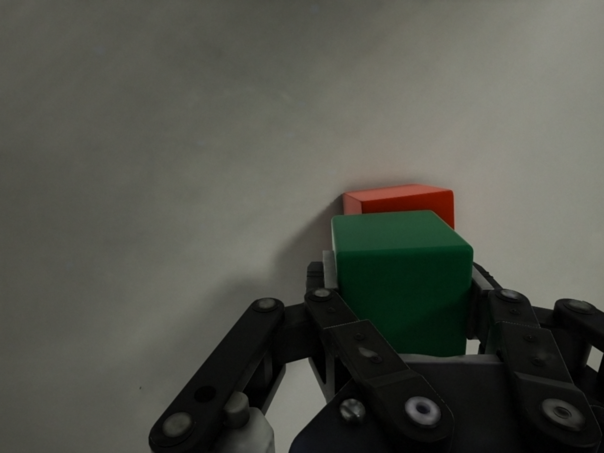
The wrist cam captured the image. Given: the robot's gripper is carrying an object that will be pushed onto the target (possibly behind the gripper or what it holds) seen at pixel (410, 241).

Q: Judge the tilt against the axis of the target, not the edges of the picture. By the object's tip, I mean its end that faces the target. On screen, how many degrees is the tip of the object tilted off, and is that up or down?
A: 7°, up
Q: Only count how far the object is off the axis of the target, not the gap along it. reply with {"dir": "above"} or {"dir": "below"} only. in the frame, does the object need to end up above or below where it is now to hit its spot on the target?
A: {"dir": "above"}
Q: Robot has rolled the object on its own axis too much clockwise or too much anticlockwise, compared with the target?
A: clockwise
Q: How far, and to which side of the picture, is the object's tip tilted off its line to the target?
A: 7° to the right
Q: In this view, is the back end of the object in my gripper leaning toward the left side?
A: Yes
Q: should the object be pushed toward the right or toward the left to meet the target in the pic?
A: toward the right
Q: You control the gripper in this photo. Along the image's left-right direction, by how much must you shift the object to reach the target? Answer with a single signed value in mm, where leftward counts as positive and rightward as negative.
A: -17 mm
